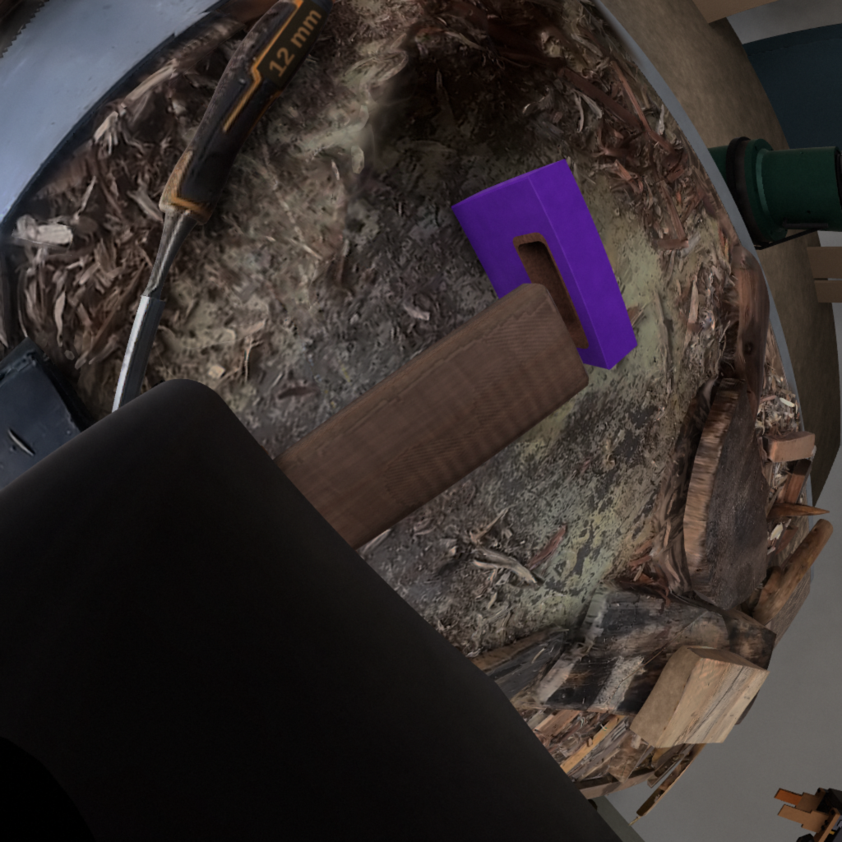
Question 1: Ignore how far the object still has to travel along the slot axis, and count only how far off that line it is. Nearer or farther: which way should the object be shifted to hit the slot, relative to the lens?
Farther

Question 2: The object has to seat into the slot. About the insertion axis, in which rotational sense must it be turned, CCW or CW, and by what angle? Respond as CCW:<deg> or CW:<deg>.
CW:2

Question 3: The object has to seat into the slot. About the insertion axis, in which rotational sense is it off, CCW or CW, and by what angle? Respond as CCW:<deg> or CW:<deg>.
CCW:2

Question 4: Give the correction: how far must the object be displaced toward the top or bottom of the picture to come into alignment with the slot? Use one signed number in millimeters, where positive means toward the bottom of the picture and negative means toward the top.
-16 mm

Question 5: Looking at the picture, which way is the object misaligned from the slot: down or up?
Down

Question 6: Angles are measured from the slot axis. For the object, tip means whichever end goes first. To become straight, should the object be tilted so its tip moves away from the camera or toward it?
It should be tilted so its tip moves away from the camera.

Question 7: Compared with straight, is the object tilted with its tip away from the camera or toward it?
It's tilted with its tip toward the camera.
